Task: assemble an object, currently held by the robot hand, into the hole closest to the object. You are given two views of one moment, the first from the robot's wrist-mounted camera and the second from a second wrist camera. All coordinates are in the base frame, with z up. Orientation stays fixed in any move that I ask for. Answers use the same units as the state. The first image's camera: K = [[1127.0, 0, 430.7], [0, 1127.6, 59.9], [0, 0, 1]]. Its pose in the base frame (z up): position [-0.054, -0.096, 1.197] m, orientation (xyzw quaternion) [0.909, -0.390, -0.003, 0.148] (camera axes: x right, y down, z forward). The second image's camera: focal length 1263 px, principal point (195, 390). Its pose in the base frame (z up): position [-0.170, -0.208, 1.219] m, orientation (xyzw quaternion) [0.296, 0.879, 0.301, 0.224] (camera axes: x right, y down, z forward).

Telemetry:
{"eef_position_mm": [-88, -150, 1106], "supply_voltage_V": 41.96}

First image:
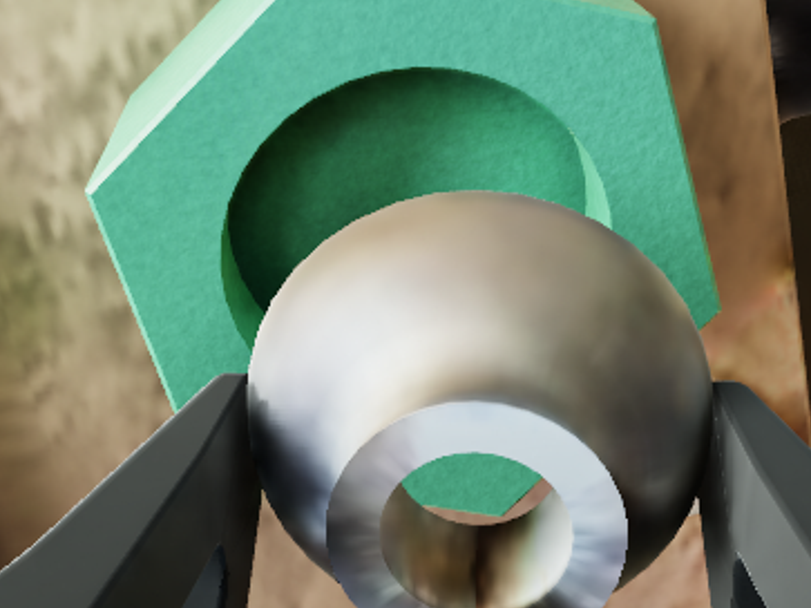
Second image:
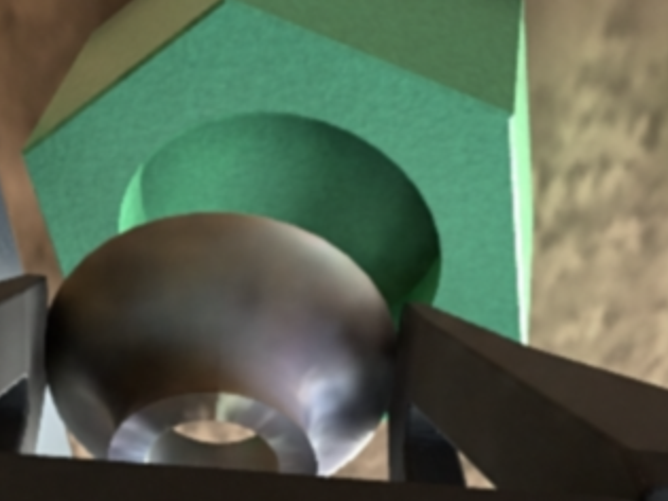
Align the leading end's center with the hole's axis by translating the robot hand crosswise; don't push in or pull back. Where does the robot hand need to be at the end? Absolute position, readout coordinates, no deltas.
[-88, -146, 1106]
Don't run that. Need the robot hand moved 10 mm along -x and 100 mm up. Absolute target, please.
[-98, -150, 1206]
